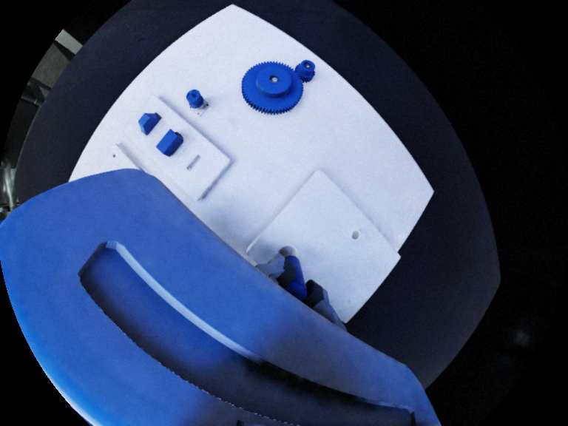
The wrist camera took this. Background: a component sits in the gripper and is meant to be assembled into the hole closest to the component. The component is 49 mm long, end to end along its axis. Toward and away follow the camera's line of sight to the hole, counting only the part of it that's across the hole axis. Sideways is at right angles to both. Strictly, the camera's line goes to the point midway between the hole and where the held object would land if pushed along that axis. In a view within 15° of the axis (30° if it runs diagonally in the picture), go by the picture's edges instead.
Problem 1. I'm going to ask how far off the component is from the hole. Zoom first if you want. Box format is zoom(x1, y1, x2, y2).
zoom(240, 230, 340, 330)
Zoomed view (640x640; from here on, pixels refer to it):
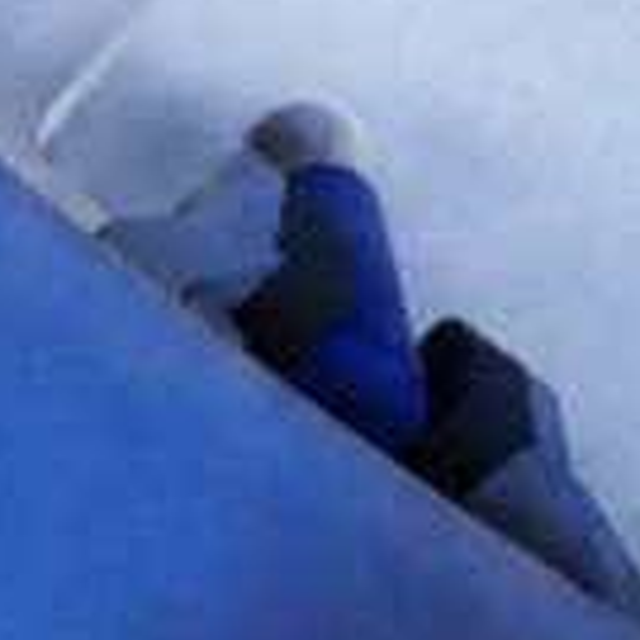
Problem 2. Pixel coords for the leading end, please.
(322, 217)
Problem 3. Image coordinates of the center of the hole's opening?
(301, 158)
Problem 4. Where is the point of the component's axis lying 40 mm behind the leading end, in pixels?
(341, 364)
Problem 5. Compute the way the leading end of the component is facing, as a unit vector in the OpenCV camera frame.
[-0.02, -0.13, 0.99]
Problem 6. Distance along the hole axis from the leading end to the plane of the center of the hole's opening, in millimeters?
22 mm
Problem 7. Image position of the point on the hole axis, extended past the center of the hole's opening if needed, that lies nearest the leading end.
(332, 208)
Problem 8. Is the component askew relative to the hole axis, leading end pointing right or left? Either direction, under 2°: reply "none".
right
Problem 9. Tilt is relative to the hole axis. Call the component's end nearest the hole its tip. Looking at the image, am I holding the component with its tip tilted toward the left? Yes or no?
No
